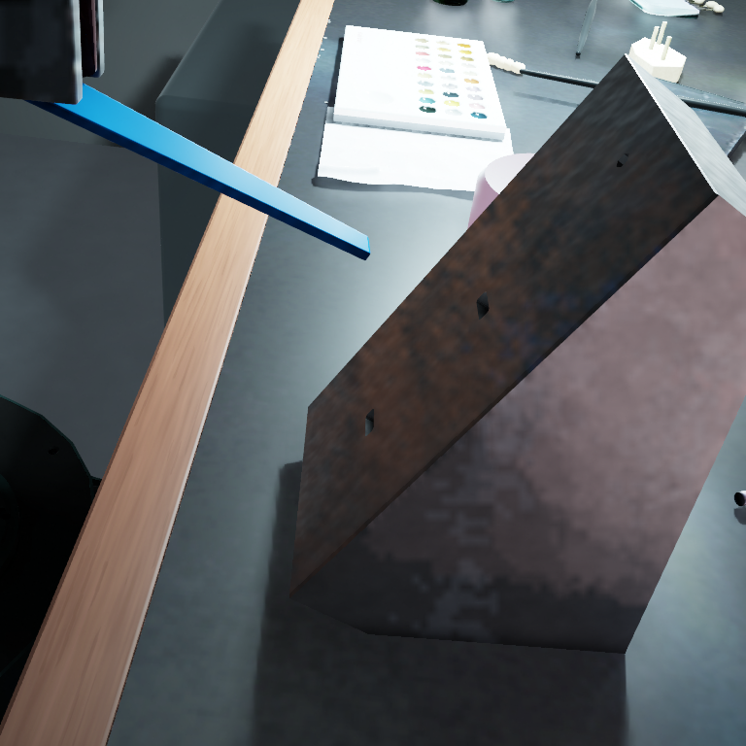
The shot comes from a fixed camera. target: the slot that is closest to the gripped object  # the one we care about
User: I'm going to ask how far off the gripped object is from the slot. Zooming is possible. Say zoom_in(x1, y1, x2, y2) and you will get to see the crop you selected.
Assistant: zoom_in(260, 150, 580, 470)
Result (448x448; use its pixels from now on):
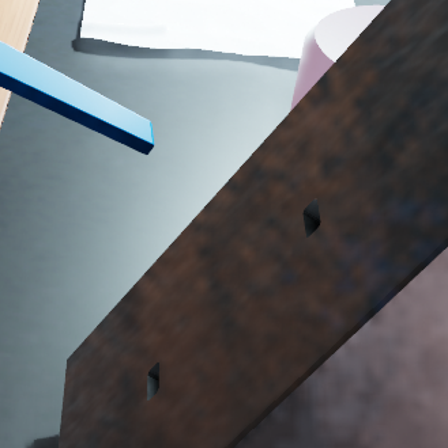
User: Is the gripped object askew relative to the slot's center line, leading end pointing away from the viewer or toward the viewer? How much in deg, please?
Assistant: Toward, 1°
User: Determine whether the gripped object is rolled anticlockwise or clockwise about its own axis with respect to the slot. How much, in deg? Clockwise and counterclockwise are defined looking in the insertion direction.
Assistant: Clockwise, 9°
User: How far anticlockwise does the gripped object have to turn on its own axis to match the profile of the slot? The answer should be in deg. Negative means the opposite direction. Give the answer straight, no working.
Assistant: 9
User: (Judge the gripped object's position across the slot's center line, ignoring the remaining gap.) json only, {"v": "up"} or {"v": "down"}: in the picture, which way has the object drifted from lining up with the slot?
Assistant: {"v": "down"}
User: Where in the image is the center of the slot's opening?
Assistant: [311, 217]
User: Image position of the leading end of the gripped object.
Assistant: [152, 140]
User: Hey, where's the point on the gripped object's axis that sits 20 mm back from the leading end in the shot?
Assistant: [39, 83]
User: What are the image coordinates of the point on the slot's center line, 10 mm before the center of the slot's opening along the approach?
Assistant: [264, 186]
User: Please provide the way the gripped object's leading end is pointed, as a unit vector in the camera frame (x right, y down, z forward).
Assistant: [0.86, 0.39, 0.32]
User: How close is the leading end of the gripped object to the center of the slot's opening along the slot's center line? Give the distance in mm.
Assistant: 29.7 mm
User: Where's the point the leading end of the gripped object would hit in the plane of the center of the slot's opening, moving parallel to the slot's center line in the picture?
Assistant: [297, 232]
